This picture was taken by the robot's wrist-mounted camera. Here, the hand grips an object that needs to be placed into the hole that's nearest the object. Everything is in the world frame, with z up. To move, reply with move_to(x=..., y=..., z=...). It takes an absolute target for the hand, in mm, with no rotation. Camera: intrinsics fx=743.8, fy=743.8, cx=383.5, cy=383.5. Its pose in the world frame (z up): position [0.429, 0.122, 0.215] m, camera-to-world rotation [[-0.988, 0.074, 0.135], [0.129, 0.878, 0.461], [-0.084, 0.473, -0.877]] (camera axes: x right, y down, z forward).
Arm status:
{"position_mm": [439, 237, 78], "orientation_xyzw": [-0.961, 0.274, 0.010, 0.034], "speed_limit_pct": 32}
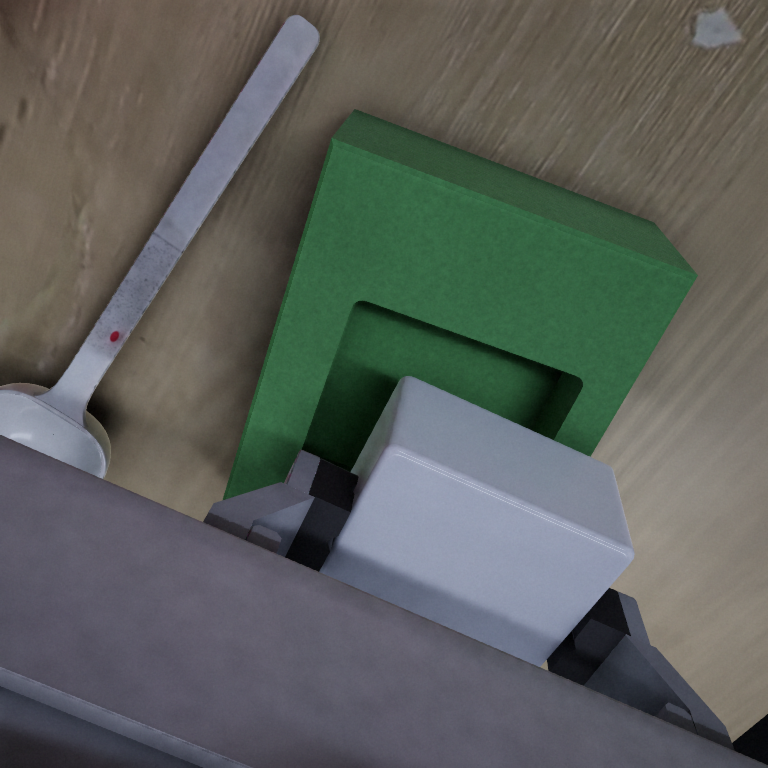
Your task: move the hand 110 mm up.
move_to(x=439, y=237, z=188)
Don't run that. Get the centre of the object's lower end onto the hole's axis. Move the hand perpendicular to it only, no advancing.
move_to(x=445, y=221, z=78)
